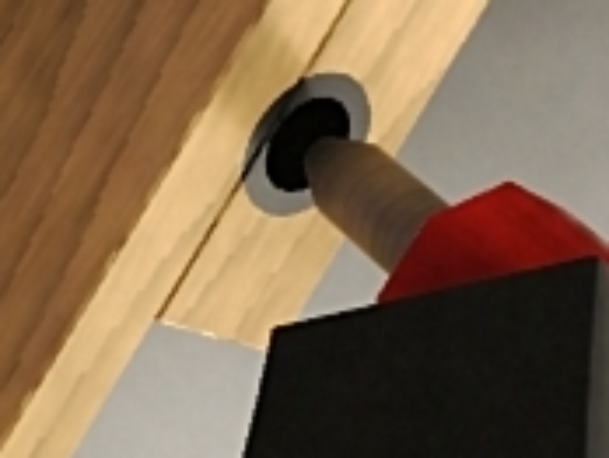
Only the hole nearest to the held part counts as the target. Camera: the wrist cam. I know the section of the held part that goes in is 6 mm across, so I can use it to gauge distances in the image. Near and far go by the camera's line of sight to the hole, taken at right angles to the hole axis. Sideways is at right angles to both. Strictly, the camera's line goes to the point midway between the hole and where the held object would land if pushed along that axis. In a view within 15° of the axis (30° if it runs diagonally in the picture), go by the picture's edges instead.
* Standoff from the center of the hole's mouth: 1 mm
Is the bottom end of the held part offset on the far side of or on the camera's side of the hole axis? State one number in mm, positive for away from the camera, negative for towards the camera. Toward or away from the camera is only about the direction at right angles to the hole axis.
1
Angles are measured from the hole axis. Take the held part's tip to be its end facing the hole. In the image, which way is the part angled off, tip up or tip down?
Tip up
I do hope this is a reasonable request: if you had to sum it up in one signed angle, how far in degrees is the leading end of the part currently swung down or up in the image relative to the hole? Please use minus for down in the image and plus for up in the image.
+3.8°
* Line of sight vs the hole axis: 50.1°
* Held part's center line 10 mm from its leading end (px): (402, 225)
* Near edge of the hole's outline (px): (279, 124)
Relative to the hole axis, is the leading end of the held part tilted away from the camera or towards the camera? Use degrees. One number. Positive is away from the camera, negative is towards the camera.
7.5
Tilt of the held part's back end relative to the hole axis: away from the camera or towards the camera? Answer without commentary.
Towards
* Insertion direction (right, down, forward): [-0.73, -0.46, 0.50]
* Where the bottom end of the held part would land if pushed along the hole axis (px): (312, 148)
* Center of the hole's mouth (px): (308, 144)
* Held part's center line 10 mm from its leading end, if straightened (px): (419, 224)
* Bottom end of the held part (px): (321, 155)
